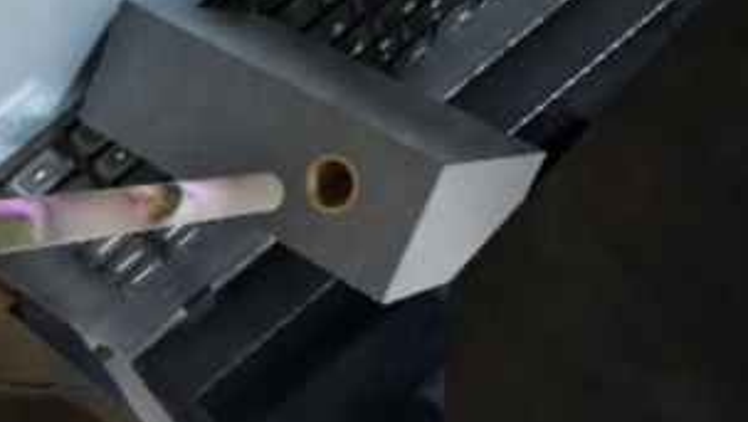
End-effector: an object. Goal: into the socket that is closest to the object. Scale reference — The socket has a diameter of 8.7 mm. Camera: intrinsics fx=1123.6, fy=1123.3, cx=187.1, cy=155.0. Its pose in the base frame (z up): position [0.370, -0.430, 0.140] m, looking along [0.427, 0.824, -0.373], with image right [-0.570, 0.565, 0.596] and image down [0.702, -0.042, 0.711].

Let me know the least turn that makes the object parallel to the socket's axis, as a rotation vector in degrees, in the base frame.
[0, 0, 1]

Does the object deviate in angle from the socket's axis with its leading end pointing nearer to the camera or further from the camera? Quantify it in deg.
Further, 0.8°

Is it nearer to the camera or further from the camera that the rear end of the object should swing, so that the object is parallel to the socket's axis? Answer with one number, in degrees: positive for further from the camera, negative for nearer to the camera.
0.8

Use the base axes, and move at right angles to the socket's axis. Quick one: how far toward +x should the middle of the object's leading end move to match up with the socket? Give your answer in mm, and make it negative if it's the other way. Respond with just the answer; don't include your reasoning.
-4.5

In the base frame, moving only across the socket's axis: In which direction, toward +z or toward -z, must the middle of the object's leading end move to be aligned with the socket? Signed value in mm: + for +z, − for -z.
3.6

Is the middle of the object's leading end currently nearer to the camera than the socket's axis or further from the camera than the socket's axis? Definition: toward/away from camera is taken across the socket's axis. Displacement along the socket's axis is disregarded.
Further

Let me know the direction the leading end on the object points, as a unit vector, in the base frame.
[0.01, 1.00, -0.01]

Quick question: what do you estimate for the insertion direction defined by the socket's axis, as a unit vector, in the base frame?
[0.00, 1.00, 0.00]
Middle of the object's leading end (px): [269, 191]
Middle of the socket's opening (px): [331, 183]
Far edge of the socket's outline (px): [309, 186]
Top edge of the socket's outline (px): [327, 159]
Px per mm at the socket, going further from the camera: 5.0
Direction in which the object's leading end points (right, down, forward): [0.55, -0.04, 0.83]
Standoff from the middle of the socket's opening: 12.1 mm
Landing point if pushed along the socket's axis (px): [303, 186]
